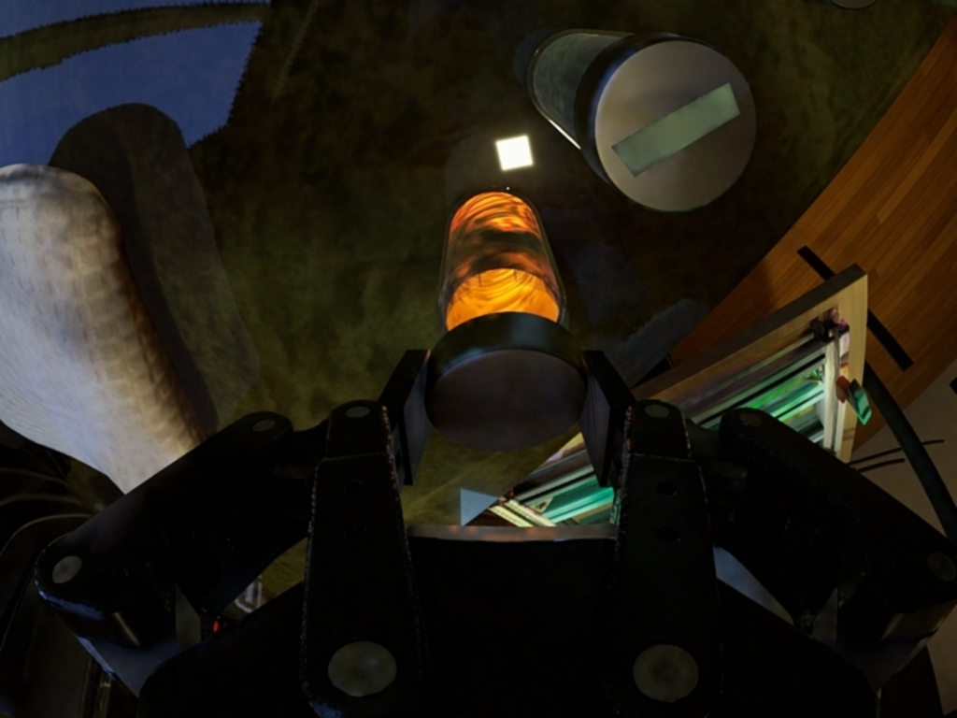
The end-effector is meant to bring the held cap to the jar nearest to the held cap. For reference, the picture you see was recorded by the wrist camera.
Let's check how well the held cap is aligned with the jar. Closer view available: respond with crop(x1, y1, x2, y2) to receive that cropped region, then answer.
crop(360, 260, 610, 510)
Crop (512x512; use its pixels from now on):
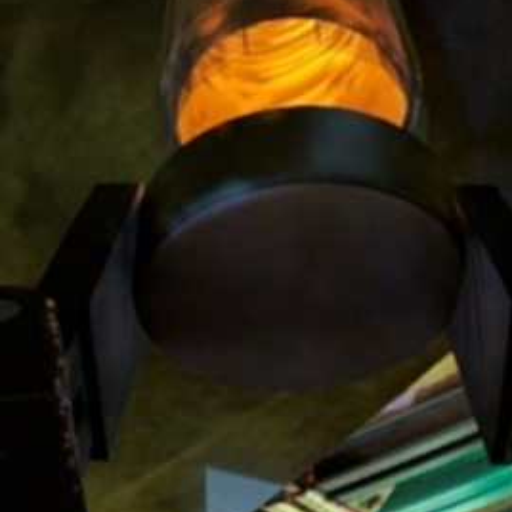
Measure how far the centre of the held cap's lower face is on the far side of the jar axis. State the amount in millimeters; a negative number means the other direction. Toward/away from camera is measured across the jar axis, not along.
4.6
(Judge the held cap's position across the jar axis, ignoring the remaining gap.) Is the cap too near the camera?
No
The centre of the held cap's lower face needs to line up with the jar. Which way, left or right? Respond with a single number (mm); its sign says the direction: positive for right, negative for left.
1.2
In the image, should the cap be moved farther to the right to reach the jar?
Yes
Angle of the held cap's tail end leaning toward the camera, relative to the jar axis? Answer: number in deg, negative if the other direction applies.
-2
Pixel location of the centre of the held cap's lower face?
[297, 231]
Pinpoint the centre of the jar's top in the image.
[296, 154]
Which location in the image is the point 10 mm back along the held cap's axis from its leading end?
[303, 287]
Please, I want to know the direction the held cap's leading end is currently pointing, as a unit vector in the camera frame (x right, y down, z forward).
[-0.04, -0.72, 0.70]
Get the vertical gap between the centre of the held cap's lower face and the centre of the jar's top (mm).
11.0
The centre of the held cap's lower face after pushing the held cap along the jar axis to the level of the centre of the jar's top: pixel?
[291, 178]
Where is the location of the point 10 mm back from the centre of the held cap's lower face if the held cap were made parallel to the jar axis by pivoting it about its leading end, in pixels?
[304, 285]
